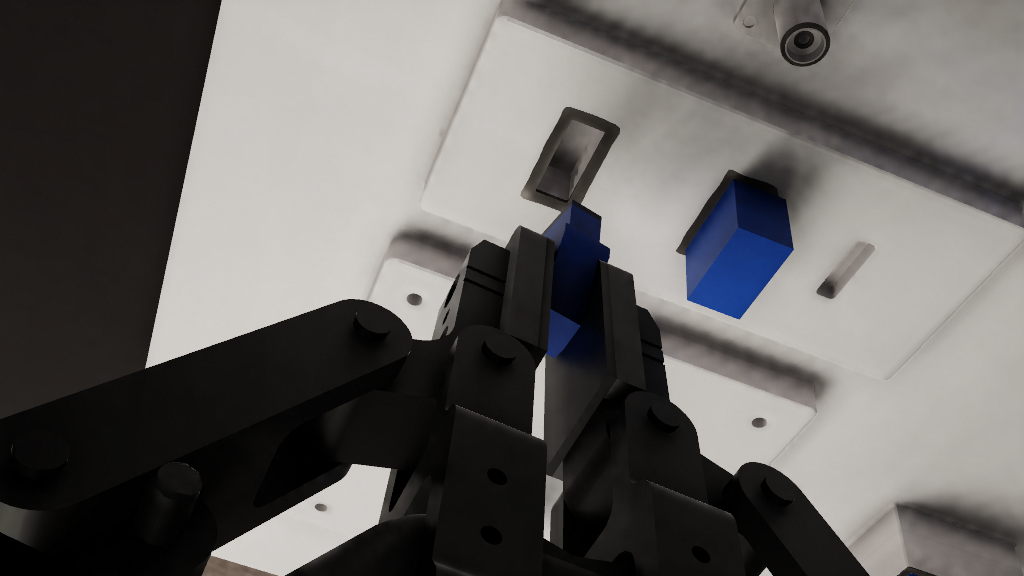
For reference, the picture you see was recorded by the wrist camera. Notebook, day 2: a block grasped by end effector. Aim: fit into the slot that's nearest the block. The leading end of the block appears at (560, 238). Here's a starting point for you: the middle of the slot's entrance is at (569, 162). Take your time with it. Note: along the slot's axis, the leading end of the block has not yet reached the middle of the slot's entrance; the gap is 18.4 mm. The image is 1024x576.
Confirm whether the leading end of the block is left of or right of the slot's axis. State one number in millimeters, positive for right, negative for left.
-0.2
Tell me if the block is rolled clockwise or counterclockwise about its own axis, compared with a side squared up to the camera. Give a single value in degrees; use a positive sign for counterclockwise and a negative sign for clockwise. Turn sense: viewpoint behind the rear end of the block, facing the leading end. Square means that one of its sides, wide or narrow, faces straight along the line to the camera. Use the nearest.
-28
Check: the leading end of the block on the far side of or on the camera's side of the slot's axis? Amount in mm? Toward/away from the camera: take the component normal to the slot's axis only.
far side, 5.0 mm
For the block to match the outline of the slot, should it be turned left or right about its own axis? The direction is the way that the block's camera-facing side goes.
left
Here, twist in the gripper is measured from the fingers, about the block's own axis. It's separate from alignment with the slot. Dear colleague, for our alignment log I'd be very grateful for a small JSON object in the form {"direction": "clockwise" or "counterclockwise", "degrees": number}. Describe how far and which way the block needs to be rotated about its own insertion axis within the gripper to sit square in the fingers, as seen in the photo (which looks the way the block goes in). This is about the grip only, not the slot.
{"direction": "counterclockwise", "degrees": 8}
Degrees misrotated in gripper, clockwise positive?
+8°
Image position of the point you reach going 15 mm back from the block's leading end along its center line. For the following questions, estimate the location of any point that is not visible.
(553, 289)
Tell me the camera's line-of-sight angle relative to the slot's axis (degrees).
35 deg
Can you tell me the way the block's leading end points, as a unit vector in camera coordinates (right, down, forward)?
[0.12, -0.66, 0.74]
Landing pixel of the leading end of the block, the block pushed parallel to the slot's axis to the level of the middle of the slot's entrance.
(566, 182)
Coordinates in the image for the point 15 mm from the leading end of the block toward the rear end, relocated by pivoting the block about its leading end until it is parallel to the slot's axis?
(554, 289)
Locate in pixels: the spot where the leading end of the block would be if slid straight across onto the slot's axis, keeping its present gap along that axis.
(563, 217)
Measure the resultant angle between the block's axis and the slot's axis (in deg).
1 deg
